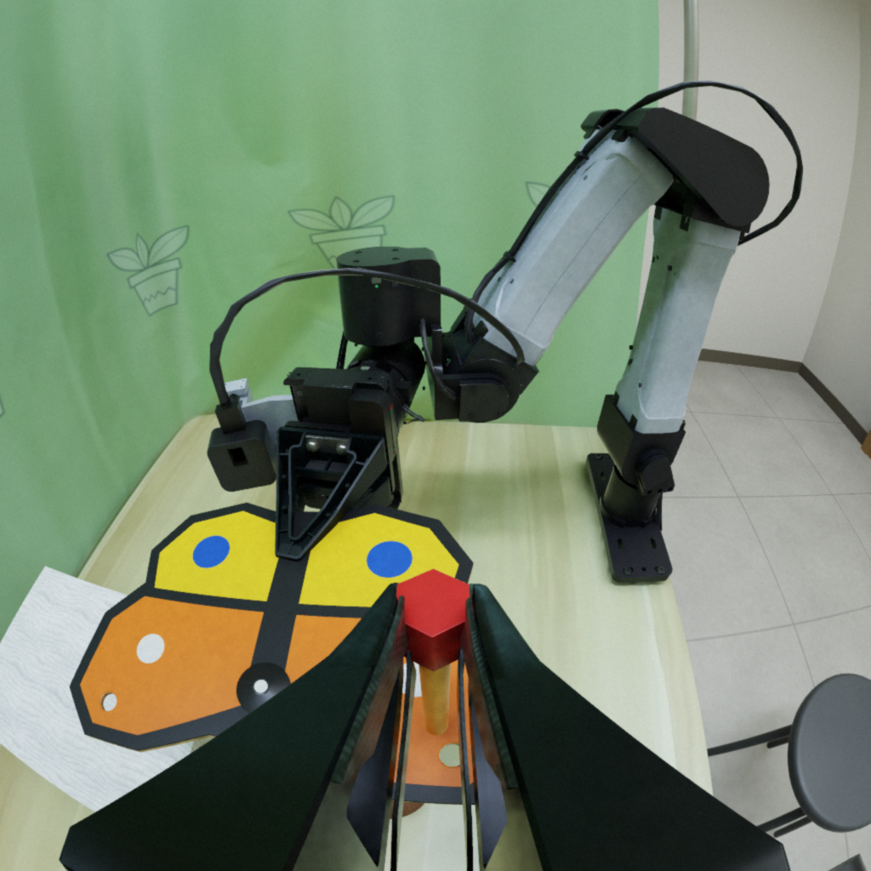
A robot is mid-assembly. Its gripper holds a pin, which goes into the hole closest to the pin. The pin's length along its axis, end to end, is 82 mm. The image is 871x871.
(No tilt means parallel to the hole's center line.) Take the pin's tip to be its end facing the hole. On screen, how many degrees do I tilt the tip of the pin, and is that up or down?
3.9°, up
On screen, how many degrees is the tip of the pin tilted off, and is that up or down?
3.9°, down
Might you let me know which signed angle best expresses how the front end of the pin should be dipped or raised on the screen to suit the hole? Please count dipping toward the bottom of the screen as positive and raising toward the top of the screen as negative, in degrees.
-3.9°
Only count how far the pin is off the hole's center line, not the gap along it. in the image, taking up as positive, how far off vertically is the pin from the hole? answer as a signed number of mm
+9 mm
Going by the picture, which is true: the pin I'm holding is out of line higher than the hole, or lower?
higher
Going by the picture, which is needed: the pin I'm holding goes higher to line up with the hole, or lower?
lower
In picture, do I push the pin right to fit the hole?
Yes
